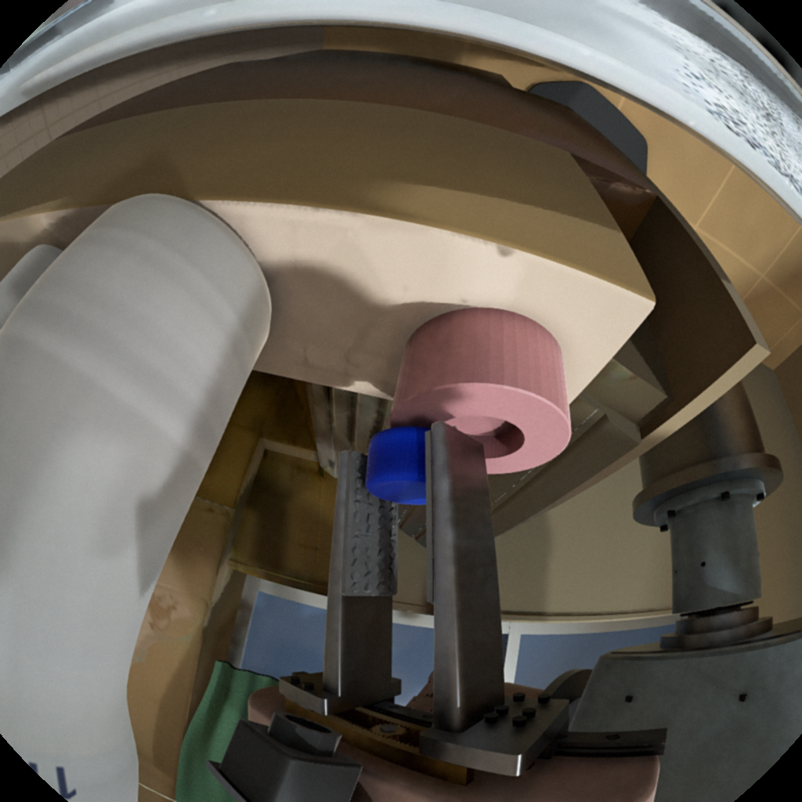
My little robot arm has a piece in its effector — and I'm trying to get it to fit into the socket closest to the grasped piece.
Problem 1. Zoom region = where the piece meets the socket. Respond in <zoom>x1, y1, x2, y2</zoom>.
<zoom>260, 240, 630, 610</zoom>
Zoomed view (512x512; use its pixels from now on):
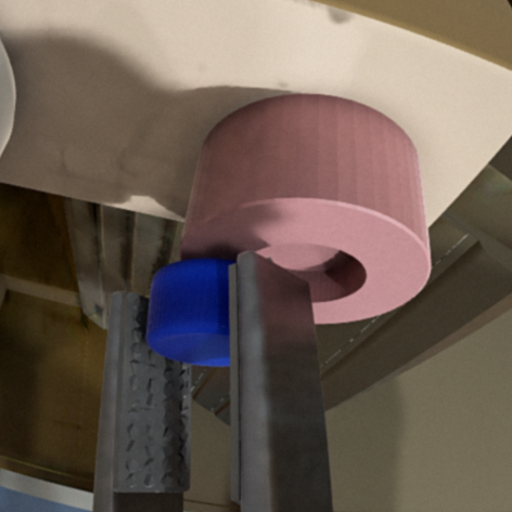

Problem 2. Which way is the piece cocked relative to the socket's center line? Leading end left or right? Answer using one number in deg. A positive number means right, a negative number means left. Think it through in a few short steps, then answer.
Leading end at [213, 287]
10 mm back along its center line: [211, 324]
If it were straight, that would be at [207, 323]
The difference has a component of 4.0 px right
At about 4.09 px/mm, that's 4.0 / 4.09 = 1.0 mm
Its back end leans asin(1.0 / 10) = 6° that way, so its leading end points left
Final answer: -6

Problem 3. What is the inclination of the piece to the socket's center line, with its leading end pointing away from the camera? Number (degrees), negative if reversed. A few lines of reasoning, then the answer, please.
If it were straight, the piece would be seen about 65° from end-on
It's seen about 66° from end-on
Its back end leans 66 - 65 = 1° away from the camera, so its leading end points toward the camera
Final answer: -1

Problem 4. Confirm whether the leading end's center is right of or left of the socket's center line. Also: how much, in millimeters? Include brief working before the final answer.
Leading end at [213, 287], socket at [303, 276]
Gap along the axis ≈ 5.5 mm
Pushed straight in, it lands at [216, 268]
Its miss has a component of 87.6 px left
Scale that way ≈ 3.91 px/mm
Offset = 87.6 / 3.91 = 22.4 mm
Final answer: Left, 22.4 mm

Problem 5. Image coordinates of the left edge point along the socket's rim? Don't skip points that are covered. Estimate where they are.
[241, 269]

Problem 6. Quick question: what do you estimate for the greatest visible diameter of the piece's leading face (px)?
124 px

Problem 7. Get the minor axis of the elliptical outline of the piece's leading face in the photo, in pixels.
52 px

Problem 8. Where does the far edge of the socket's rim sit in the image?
[296, 301]

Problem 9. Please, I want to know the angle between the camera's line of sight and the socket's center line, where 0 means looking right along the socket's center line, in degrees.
62°

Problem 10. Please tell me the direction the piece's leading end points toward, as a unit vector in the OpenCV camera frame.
[0.07, -0.85, 0.52]
